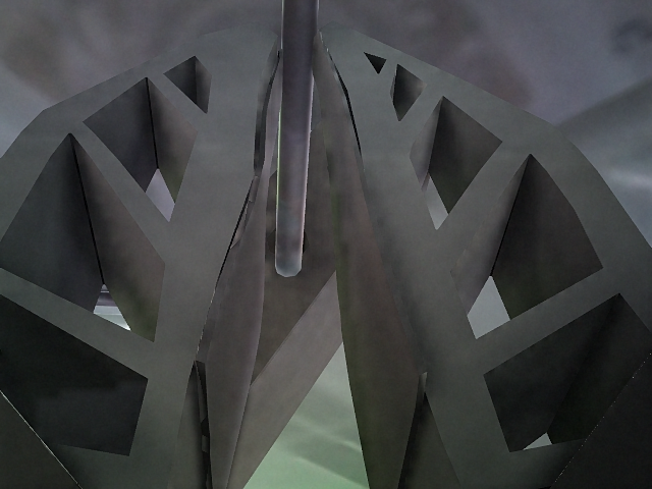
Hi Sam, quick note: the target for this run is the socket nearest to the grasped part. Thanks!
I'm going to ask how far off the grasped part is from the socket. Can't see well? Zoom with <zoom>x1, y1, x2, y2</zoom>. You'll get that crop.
<zoom>160, 120, 380, 340</zoom>
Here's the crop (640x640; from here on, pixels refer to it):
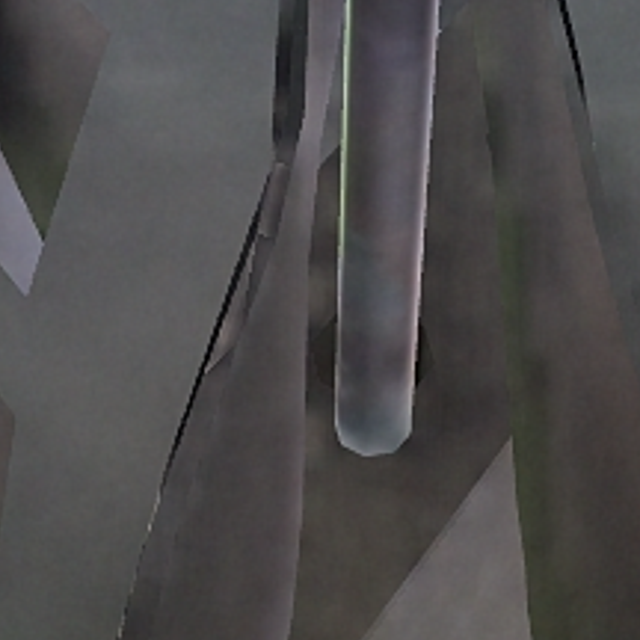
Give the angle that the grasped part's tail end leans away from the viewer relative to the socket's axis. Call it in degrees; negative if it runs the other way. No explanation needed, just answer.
7
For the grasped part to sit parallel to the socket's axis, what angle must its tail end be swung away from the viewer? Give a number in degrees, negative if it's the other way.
-7
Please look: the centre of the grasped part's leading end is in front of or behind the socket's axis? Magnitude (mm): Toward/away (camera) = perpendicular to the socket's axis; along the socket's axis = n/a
In front, 6.8 mm
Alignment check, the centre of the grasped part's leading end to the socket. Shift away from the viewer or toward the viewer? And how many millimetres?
Away, 6.8 mm
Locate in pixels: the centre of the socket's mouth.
(372, 353)
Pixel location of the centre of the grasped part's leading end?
(372, 428)
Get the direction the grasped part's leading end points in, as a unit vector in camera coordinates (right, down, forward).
[-0.07, 0.69, 0.72]
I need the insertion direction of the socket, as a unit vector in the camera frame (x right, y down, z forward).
[-0.07, 0.60, 0.80]
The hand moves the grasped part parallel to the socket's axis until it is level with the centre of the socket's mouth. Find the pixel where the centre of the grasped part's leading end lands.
(371, 440)
